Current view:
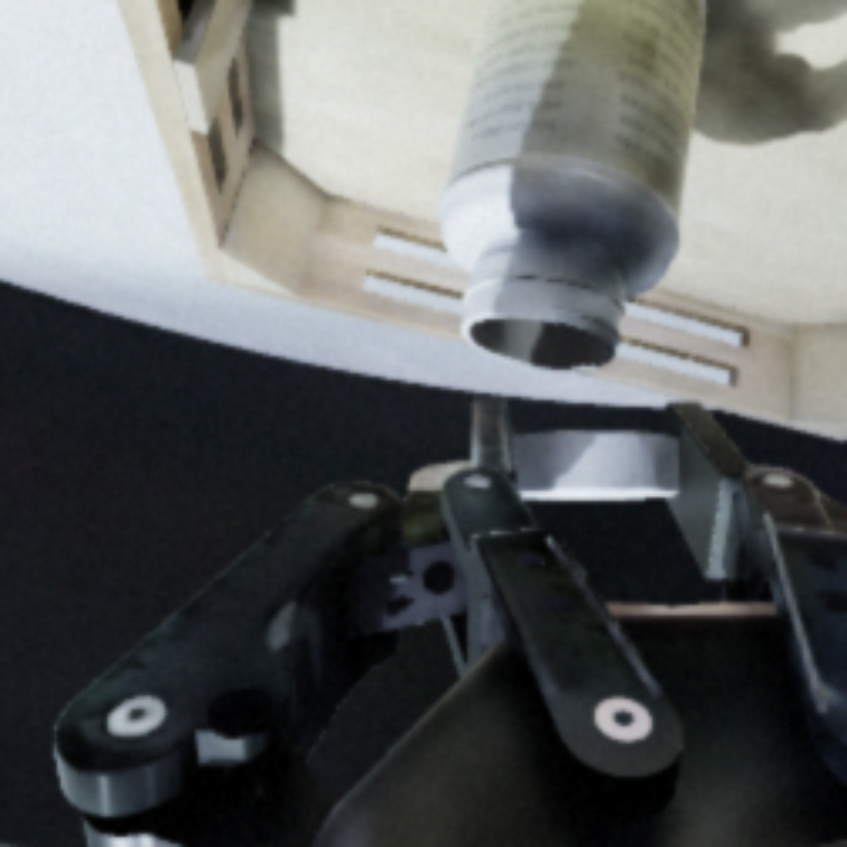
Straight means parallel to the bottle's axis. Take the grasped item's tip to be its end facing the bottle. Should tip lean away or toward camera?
away

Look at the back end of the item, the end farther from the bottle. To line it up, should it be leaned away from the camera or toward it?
Toward it

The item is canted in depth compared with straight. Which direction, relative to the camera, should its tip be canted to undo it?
Away from the camera

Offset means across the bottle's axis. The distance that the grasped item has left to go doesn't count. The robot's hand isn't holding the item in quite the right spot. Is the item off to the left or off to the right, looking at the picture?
It's off to the right.

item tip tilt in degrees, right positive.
-10

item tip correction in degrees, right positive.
10

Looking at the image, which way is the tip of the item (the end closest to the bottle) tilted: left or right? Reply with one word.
left
